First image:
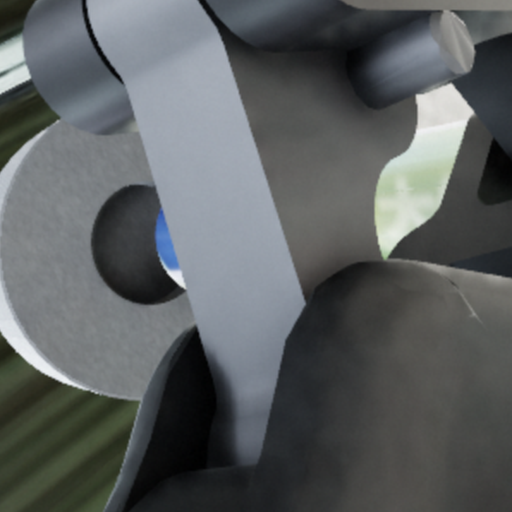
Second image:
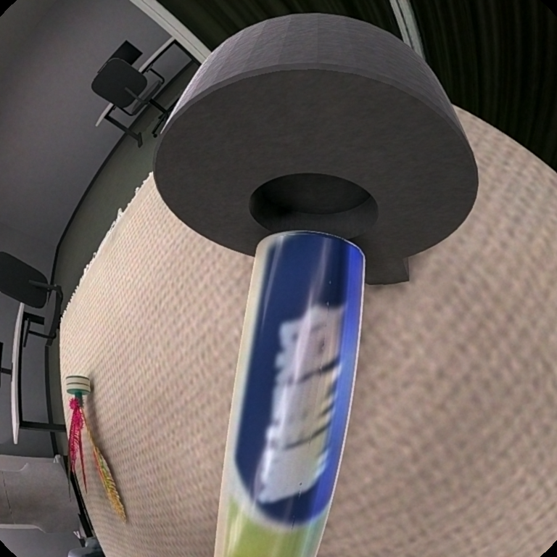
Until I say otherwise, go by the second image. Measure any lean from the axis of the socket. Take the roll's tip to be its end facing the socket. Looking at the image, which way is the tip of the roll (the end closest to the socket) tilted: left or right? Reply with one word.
right

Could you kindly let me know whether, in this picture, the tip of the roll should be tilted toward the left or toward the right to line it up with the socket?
The tip should be tilted toward the left.

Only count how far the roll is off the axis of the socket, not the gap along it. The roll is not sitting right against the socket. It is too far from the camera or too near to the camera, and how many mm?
Too far from the camera, by 18.0 mm.

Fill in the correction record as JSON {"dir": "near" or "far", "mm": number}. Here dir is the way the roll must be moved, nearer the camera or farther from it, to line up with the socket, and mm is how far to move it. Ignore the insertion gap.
{"dir": "near", "mm": 18.0}

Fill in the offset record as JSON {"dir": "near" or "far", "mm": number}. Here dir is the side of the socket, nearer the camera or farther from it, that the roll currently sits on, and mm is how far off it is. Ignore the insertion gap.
{"dir": "far", "mm": 18.0}
